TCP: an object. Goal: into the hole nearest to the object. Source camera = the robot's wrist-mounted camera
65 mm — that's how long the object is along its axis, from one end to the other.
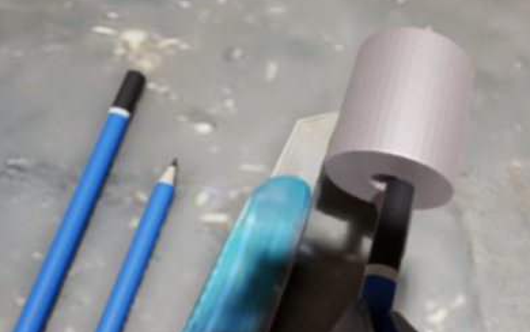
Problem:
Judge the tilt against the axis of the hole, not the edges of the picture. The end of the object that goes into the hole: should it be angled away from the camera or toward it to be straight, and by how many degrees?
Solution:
Toward the camera, 8°
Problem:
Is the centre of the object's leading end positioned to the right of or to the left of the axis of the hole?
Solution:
Right
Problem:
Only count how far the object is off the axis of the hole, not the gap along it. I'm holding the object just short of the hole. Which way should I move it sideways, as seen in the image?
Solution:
Left.
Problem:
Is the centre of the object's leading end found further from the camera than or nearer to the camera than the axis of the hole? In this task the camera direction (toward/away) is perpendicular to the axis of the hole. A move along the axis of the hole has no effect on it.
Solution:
Nearer
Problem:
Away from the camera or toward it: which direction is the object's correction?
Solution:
Away from the camera.
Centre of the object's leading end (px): (401, 182)
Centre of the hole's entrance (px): (388, 183)
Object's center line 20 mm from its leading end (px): (385, 256)
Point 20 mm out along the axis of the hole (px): (371, 254)
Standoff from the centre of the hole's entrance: 3 mm
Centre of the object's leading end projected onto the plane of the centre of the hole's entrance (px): (403, 173)
